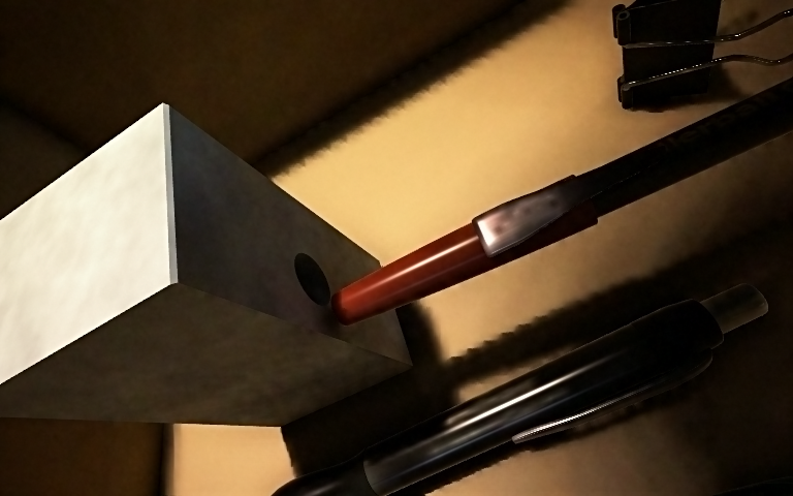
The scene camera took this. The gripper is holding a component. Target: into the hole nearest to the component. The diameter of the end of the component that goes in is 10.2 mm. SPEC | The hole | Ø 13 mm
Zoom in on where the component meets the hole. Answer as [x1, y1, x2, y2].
[180, 170, 450, 440]
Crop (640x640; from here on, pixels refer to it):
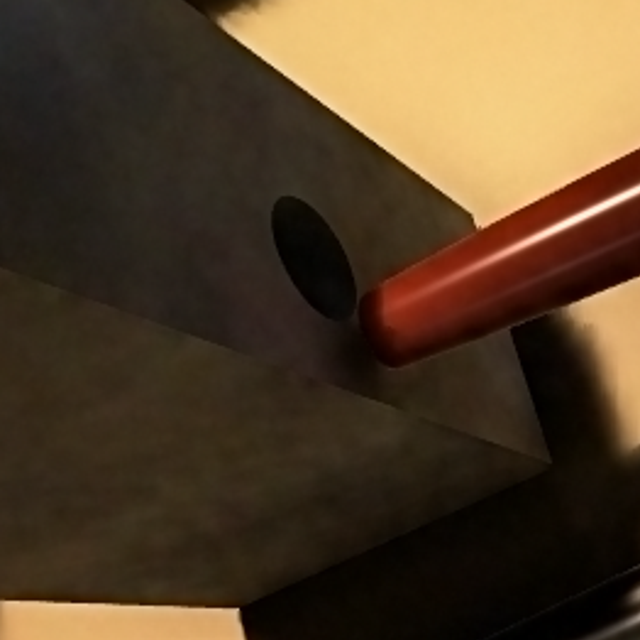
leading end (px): (376, 333)
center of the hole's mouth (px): (315, 258)
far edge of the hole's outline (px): (342, 247)
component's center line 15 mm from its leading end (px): (519, 267)
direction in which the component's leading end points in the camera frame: [-0.88, 0.42, 0.21]
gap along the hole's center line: 1.8 mm
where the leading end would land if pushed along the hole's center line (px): (360, 341)
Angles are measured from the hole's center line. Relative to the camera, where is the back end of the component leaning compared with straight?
Away from the camera
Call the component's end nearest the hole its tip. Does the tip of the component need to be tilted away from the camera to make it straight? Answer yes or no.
yes
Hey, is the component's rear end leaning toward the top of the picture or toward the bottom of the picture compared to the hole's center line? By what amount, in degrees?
2.2 degrees down
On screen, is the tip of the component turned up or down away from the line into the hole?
up
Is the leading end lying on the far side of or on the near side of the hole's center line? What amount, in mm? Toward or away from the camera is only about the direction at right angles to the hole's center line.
0.3 mm to the far side
